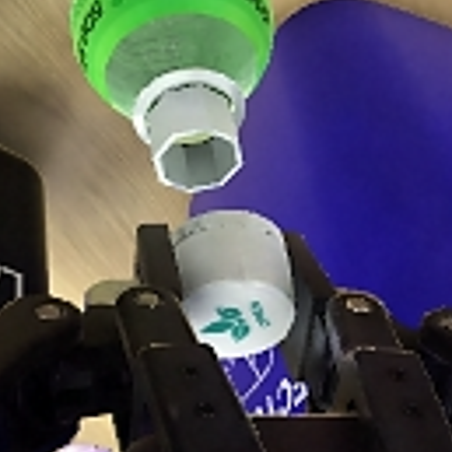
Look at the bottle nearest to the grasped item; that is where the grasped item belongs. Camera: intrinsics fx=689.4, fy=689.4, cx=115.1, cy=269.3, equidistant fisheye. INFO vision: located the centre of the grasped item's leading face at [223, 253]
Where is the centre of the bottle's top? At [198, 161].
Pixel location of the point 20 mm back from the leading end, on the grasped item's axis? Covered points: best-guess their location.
[231, 320]
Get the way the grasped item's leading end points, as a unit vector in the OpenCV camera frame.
[0.00, -0.76, 0.65]
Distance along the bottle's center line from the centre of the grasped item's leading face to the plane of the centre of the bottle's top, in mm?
29.5 mm
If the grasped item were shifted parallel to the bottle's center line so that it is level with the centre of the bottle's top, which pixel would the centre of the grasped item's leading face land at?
[206, 164]
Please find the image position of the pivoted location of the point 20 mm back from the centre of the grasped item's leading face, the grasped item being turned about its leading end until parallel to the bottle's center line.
[235, 324]
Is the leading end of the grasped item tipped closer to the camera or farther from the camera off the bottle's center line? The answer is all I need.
farther
